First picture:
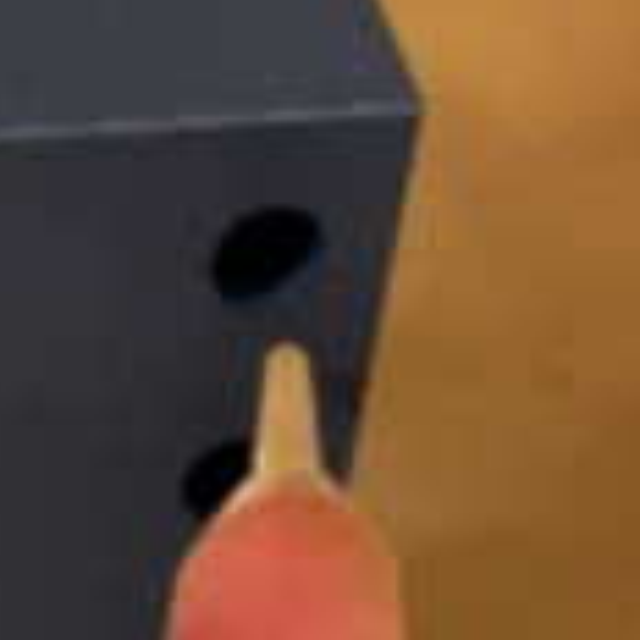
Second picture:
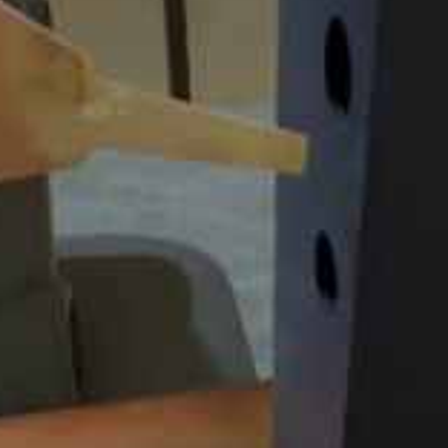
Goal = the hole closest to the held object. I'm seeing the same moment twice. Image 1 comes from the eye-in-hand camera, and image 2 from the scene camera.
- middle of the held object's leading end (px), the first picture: x=287, y=365
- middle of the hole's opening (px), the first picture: x=269, y=260
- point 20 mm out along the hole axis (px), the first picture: x=340, y=455
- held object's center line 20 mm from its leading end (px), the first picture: x=291, y=535
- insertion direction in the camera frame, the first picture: [-0.20, -0.78, 0.59]
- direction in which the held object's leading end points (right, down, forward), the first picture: [0.03, -0.71, 0.71]
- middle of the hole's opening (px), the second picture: x=337, y=71
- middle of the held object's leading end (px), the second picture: x=305, y=154
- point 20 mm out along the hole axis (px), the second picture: x=99, y=78
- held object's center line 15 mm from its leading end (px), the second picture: x=134, y=126
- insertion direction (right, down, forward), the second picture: [0.92, -0.12, 0.36]
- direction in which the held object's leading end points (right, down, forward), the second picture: [0.96, 0.12, 0.25]
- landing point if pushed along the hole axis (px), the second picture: x=337, y=152
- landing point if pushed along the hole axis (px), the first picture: x=277, y=337
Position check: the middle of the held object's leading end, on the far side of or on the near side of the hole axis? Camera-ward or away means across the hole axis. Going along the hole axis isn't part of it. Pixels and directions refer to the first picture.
far side
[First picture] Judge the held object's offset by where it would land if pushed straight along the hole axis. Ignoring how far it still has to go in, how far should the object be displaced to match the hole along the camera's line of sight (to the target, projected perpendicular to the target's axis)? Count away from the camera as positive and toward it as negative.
-7.3 mm
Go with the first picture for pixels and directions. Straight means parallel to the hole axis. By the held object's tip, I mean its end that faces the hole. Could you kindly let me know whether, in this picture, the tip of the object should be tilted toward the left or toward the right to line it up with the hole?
The tip should be tilted toward the left.
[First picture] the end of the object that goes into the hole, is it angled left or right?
right
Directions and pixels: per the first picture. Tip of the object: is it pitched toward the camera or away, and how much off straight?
Away, 12°
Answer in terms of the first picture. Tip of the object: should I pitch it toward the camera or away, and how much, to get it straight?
Toward, 12°
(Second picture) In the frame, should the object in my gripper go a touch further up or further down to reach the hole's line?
up
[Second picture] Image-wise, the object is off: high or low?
Low
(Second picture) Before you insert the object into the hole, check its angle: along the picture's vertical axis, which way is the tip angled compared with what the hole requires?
Down
